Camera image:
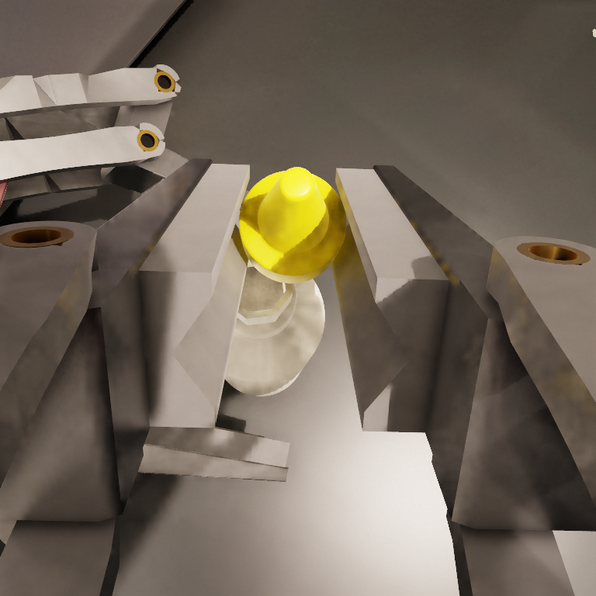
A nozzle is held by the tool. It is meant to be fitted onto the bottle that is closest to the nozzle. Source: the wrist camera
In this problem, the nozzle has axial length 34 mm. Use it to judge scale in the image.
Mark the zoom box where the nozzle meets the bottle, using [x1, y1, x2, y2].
[160, 90, 450, 380]
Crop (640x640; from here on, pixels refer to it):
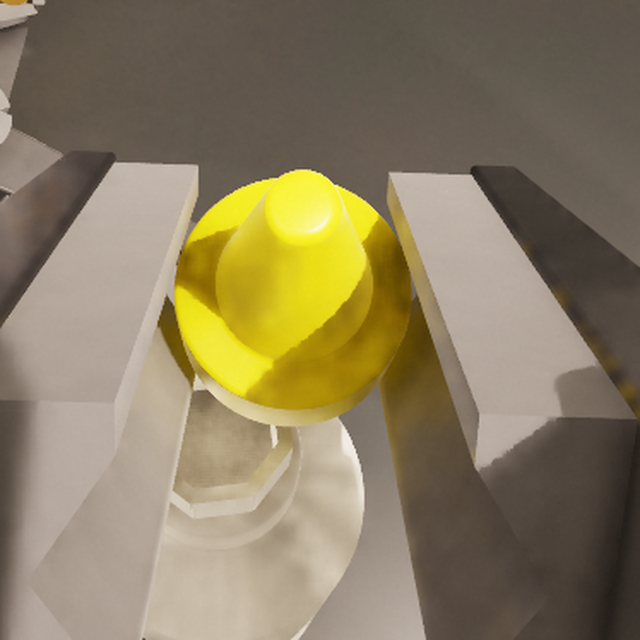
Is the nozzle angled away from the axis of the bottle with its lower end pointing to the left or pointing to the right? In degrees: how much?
1° right
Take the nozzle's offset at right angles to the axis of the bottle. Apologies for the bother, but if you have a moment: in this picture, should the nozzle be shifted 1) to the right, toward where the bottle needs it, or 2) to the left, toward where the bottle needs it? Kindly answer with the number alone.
2
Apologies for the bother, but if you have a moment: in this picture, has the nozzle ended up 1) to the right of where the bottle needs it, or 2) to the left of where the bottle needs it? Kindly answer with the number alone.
1
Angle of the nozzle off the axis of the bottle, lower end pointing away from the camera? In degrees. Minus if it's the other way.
5
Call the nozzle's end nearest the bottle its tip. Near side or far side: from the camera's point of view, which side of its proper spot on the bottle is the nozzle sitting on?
Far side
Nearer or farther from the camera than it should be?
farther
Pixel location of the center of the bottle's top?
[212, 425]
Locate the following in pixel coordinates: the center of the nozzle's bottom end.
[290, 320]
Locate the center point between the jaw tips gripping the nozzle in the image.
[290, 276]
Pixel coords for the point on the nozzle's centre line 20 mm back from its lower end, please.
[296, 262]
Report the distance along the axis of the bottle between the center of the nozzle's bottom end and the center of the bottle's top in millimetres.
Unclear when looking along the axis: probably 0 to 9 mm. A side view would settle it.
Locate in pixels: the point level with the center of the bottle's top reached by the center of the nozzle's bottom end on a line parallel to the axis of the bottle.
[287, 336]
